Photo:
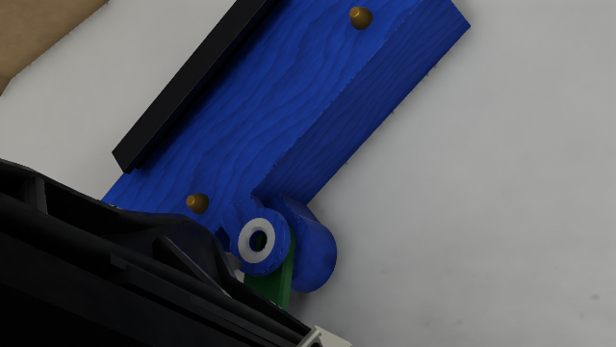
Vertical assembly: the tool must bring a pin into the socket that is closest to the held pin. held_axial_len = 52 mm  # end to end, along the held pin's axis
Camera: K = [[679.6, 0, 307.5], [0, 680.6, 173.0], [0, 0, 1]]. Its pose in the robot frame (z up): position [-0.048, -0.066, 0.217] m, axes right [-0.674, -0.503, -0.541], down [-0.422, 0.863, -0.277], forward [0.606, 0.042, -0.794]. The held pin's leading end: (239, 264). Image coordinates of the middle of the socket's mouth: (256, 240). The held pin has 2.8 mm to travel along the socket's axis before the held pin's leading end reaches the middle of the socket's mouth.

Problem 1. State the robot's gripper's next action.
Tilt the pin's tail end 4.6° toward the top of the picture and 3.5° away from the viewer, pivoting on its leading end. Move the pin 10 mm toward the top of the picture and 2 mm toward the viewer. Then guide it straight in.

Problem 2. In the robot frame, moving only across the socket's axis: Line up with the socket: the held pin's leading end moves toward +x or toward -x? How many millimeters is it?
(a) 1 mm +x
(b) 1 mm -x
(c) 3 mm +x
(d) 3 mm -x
a

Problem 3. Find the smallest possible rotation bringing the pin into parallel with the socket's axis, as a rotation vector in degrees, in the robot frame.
[3, 5, 0]

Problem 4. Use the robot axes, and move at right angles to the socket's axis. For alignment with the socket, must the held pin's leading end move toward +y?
no

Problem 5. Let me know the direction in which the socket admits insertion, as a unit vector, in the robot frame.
[0.00, 0.00, -1.00]

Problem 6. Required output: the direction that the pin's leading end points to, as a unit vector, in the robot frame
[0.08, -0.06, -0.99]
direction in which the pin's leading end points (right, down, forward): [0.51, 0.19, 0.84]
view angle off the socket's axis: 39.3°
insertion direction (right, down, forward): [0.54, 0.28, 0.79]
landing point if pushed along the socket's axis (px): (244, 265)
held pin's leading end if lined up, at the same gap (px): (251, 238)
